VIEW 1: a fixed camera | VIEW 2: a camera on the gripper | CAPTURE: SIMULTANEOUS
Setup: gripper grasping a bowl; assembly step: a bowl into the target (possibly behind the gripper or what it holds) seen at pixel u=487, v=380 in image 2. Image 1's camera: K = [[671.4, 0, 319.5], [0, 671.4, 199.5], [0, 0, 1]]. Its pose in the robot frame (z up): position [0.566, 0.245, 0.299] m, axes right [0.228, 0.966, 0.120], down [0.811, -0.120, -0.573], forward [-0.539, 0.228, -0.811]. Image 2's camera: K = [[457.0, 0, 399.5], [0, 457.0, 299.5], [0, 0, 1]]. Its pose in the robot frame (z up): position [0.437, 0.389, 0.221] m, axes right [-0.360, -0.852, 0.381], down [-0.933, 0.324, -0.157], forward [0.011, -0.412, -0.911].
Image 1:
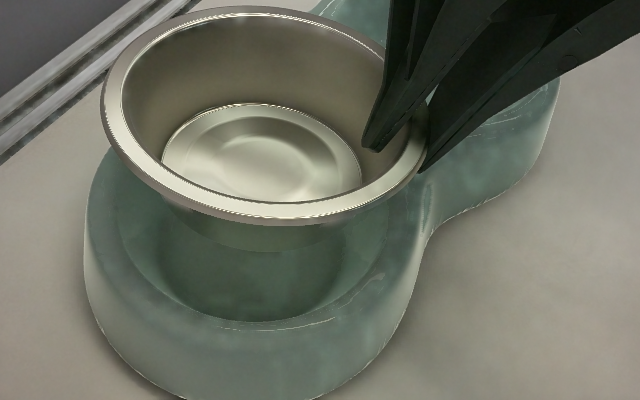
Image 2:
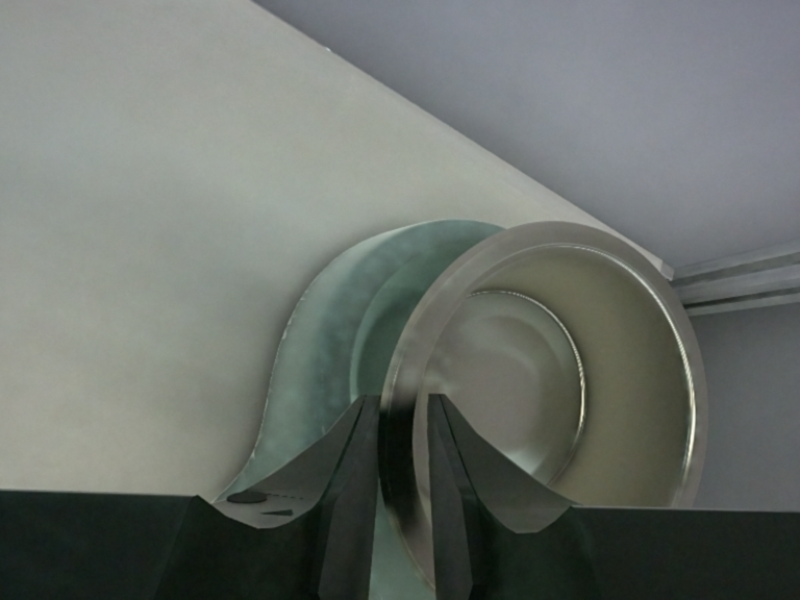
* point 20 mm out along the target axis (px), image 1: [257, 168]
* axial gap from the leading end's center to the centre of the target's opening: 0.8 cm
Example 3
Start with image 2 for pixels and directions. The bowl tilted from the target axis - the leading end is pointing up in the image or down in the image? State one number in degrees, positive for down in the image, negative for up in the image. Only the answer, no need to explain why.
-7.2
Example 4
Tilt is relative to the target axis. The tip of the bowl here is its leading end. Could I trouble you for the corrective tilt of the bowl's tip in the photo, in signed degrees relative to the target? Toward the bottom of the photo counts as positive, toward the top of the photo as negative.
+7.2°
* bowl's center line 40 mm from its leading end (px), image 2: [565, 422]
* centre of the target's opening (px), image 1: [255, 195]
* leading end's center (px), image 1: [263, 170]
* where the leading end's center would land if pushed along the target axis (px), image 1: [262, 181]
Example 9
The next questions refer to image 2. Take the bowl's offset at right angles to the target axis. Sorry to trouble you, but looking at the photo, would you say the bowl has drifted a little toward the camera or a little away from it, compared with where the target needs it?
toward
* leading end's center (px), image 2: [496, 401]
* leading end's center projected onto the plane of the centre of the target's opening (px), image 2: [485, 400]
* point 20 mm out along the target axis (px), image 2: [515, 380]
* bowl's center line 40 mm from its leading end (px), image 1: [270, 102]
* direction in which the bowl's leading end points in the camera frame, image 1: [-0.14, 0.67, 0.73]
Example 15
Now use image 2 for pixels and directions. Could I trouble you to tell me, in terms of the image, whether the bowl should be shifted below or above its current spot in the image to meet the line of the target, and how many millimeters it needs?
Above, 9 mm
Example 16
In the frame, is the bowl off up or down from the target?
down
